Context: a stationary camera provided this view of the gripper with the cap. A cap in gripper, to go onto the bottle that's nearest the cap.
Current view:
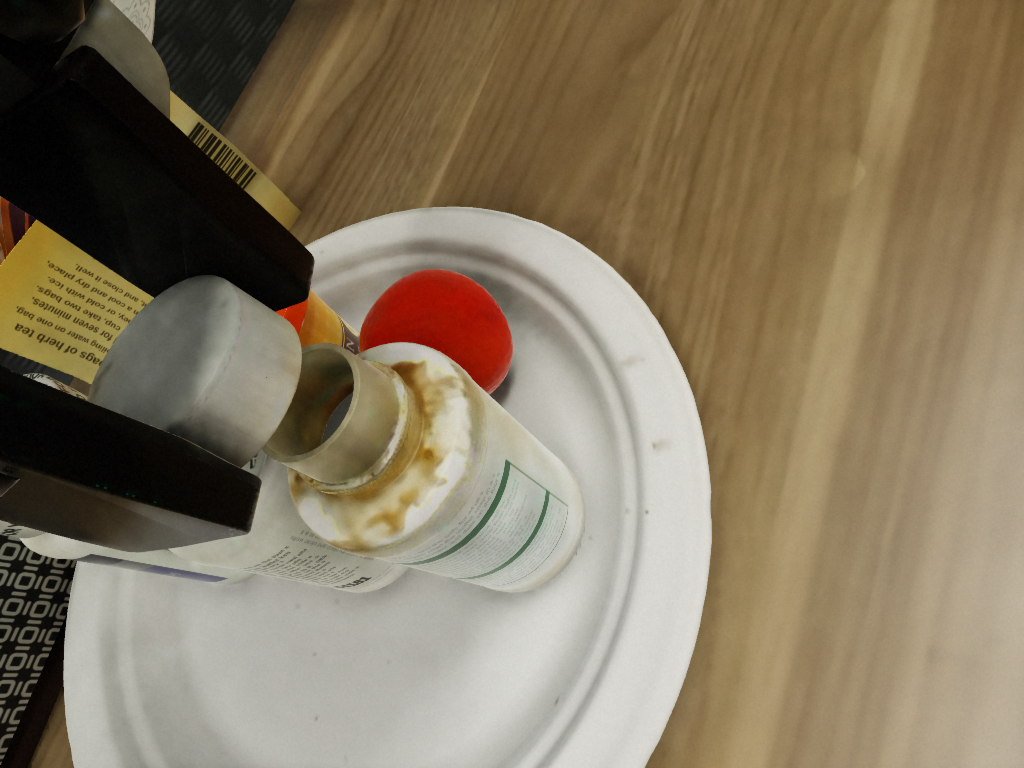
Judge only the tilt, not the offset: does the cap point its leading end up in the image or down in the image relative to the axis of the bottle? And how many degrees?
down, 2 deg

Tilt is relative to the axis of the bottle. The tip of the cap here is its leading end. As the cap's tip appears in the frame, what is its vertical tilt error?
Tip tilted down

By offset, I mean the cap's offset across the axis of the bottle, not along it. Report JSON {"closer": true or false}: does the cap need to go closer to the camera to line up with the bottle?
{"closer": false}

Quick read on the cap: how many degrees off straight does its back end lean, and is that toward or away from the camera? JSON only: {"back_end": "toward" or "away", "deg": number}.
{"back_end": "away", "deg": 5}

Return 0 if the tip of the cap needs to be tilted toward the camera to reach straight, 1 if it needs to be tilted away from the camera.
1
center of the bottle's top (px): (304, 399)
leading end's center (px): (228, 397)
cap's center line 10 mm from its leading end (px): (165, 364)
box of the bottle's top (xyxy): [252, 342, 358, 462]
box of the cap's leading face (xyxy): [157, 315, 304, 490]
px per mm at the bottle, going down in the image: 6.2
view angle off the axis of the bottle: 48 deg
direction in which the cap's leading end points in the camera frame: [0.44, 0.45, 0.78]
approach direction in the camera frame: [0.39, 0.40, 0.83]
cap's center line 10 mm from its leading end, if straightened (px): (167, 367)
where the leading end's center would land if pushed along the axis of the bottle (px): (300, 433)
